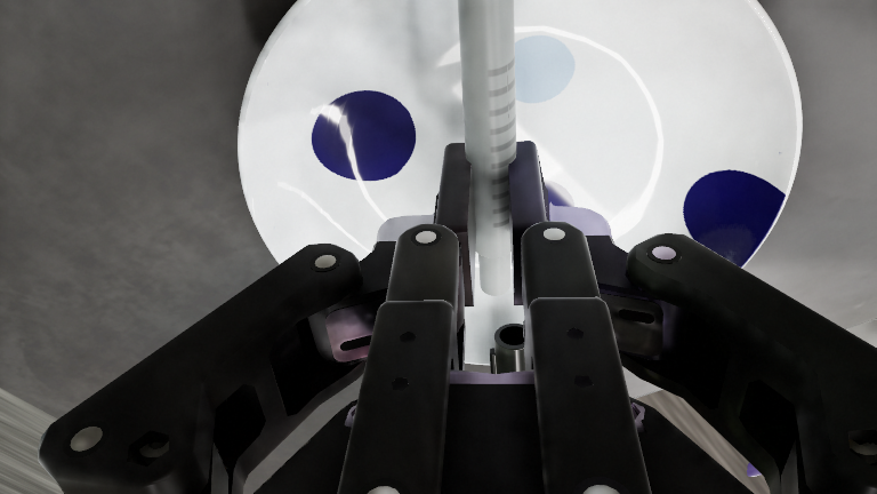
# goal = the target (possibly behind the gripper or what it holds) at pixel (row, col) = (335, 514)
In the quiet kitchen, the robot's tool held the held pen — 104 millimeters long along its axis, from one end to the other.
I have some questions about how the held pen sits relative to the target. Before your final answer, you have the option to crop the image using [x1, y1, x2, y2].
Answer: [390, 180, 590, 380]
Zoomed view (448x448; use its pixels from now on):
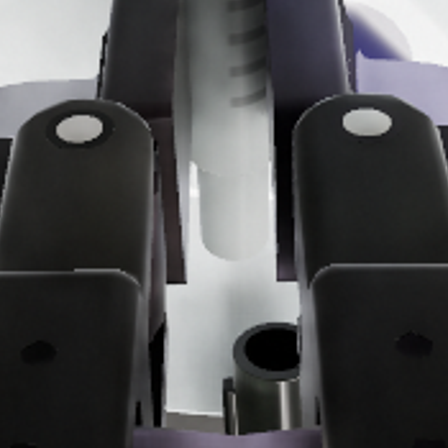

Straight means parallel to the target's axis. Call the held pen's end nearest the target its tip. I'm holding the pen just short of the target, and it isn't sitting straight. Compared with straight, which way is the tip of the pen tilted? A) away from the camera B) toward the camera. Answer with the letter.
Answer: A

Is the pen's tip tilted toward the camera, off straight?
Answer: No.

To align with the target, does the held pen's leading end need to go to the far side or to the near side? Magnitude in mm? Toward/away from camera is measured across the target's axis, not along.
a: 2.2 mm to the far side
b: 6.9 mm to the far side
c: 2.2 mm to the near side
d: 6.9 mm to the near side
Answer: a

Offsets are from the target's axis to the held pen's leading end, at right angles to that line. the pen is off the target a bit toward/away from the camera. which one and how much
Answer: toward, 2.2 mm
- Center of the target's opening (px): [277, 349]
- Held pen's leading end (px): [234, 233]
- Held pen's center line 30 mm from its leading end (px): [229, 69]
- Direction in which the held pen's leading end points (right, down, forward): [0.08, 0.65, 0.75]
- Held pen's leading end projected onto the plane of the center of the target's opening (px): [239, 360]
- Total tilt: 16°
